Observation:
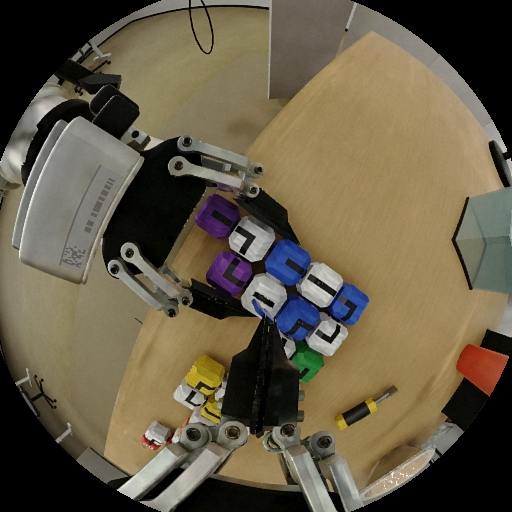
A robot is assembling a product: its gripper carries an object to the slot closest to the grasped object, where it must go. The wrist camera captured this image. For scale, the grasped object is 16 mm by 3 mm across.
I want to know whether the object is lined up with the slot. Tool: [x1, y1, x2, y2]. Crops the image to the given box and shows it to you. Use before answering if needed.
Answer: [210, 240, 310, 340]
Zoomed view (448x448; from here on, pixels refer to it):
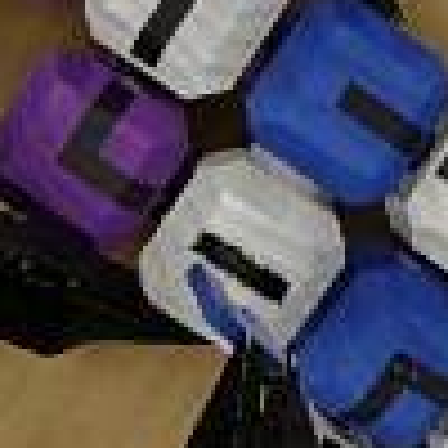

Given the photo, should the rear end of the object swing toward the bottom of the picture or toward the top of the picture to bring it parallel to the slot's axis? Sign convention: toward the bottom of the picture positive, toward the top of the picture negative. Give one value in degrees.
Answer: -4

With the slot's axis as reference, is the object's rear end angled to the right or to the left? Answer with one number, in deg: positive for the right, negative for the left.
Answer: +10

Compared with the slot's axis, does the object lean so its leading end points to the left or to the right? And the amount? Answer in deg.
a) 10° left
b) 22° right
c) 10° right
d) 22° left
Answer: a

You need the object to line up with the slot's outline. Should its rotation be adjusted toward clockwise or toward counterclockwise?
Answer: It should be adjusted toward counterclockwise.

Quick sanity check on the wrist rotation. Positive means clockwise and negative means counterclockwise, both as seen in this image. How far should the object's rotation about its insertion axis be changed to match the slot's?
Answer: -13°

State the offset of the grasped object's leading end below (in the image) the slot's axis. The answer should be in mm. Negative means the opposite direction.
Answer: +4

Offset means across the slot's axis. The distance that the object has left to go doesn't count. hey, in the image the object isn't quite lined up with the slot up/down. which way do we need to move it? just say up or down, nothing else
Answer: up

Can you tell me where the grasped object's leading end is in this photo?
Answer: (222, 294)

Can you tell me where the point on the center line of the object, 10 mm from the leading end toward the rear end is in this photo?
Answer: (234, 316)

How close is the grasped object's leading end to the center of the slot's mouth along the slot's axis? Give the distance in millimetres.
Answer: Can't tell exactly from nearly end-on: probably 0 to 9 mm. A look from the side would help.

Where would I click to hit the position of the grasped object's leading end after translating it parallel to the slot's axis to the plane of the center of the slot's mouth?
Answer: (222, 289)
